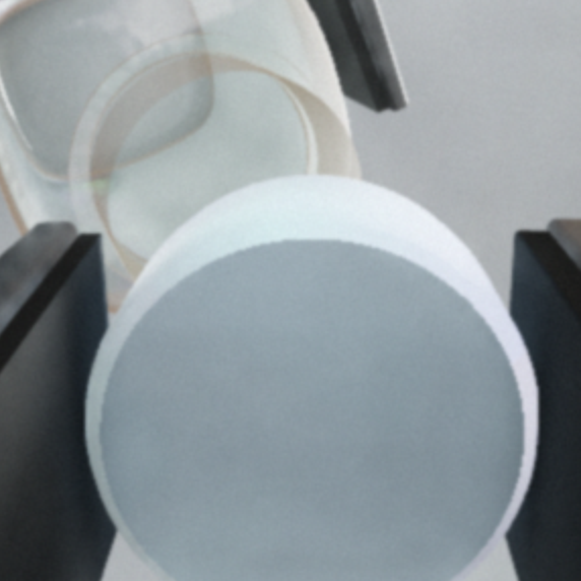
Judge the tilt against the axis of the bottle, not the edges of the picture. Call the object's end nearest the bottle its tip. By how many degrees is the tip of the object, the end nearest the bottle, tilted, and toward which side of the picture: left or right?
18° to the right

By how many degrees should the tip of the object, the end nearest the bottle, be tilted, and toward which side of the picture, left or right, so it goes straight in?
18° to the left

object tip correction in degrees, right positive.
-18

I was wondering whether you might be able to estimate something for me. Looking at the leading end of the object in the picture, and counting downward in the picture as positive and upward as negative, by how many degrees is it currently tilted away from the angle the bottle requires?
+4°

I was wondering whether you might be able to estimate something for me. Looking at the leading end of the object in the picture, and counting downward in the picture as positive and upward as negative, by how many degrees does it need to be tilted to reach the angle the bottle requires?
-4°

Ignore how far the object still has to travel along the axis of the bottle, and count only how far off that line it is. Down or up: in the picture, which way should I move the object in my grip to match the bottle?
up
